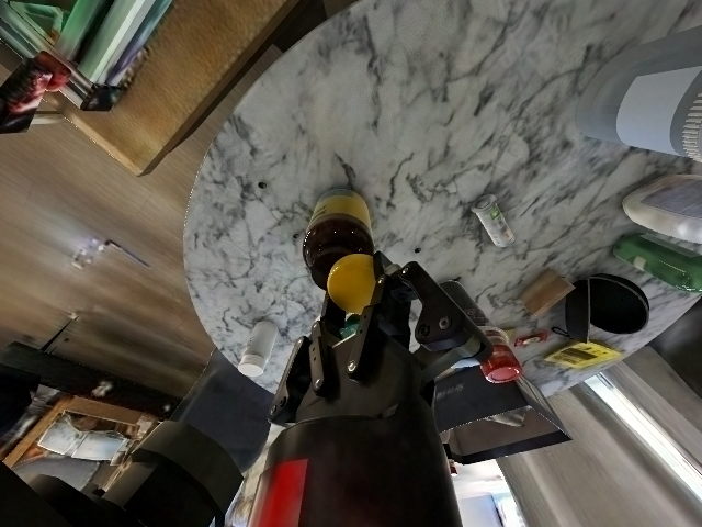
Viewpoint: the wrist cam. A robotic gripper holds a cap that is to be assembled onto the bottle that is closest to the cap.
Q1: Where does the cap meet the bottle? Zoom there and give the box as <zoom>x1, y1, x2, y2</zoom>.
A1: <zoom>240, 200, 410, 370</zoom>
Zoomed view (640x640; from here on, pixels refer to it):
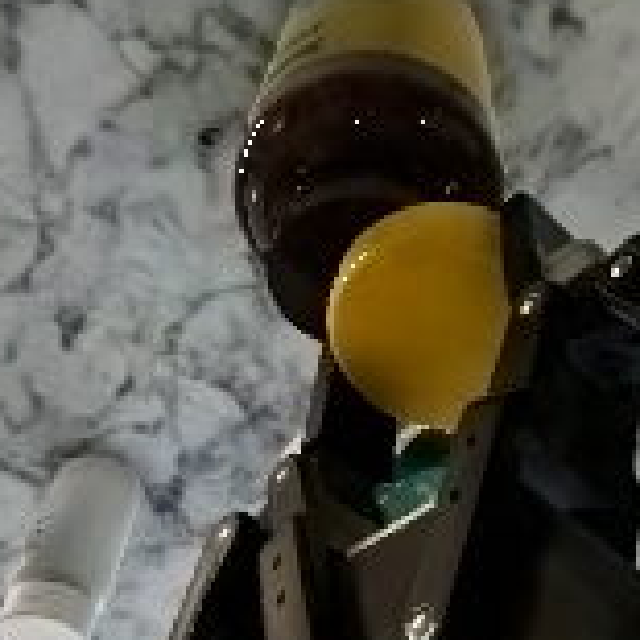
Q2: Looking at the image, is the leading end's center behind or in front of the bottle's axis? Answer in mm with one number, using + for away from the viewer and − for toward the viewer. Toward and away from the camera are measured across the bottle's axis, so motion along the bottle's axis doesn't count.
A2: -1.3
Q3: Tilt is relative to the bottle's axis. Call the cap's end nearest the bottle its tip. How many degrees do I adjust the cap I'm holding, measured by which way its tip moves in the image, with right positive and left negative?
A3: -7°
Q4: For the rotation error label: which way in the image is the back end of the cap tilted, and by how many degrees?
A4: Left, 7°
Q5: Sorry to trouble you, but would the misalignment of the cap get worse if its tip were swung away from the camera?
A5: Yes
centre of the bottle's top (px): (362, 279)
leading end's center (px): (450, 306)
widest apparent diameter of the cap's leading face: 234 px
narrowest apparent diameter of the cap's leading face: 195 px
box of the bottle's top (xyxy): [265, 196, 458, 352]
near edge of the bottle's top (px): (361, 195)
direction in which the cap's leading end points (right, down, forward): [0.12, -0.48, 0.87]
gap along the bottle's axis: 12.0 mm
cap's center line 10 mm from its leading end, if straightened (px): (451, 333)
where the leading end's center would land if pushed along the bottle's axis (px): (448, 276)
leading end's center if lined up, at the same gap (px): (360, 309)
